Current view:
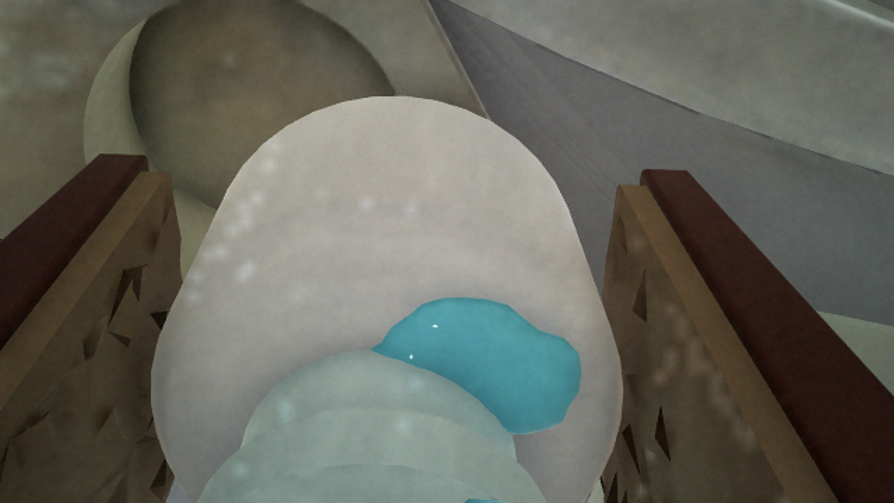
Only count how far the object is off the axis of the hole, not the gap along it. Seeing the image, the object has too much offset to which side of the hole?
The right

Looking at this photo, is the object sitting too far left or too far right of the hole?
It's sitting too far right.

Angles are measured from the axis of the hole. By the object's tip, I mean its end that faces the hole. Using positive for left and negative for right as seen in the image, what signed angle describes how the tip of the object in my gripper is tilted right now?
-4°
